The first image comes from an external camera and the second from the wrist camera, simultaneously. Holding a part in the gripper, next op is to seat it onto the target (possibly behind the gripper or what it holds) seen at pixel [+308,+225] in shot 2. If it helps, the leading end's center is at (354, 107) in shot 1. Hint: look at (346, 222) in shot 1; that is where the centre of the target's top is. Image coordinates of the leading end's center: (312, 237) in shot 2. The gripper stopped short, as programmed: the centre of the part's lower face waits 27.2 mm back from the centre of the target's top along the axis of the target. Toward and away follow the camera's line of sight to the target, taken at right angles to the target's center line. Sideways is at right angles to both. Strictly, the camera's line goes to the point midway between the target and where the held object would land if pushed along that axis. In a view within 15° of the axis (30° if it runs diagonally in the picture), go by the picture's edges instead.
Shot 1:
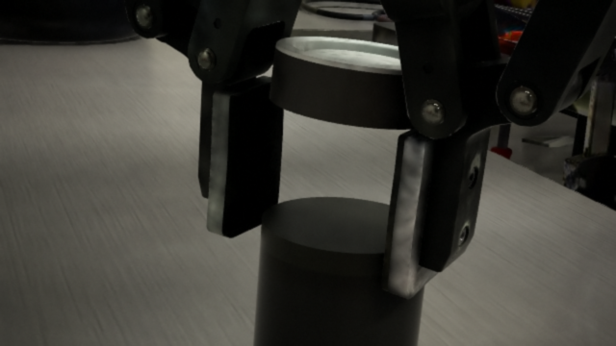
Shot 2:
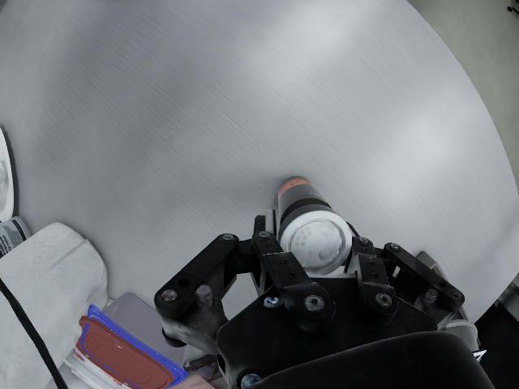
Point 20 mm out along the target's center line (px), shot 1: (353, 141)
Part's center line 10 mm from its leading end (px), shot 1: (360, 65)
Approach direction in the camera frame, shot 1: [-0.07, 0.96, 0.28]
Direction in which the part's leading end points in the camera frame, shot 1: [-0.12, 0.95, 0.28]
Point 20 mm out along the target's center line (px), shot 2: (313, 238)
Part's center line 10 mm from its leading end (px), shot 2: (315, 244)
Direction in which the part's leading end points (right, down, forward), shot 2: [0.01, -0.24, 0.97]
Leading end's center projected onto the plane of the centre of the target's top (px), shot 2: (306, 220)
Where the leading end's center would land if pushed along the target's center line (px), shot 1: (345, 216)

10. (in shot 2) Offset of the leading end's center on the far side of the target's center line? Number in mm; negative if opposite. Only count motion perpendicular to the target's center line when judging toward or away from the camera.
-4.5

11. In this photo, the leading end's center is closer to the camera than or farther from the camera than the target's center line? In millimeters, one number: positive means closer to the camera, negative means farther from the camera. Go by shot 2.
4.5

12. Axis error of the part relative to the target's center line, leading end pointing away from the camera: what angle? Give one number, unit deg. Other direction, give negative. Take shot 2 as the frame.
0

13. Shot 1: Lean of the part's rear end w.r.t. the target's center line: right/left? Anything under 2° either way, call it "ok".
Right
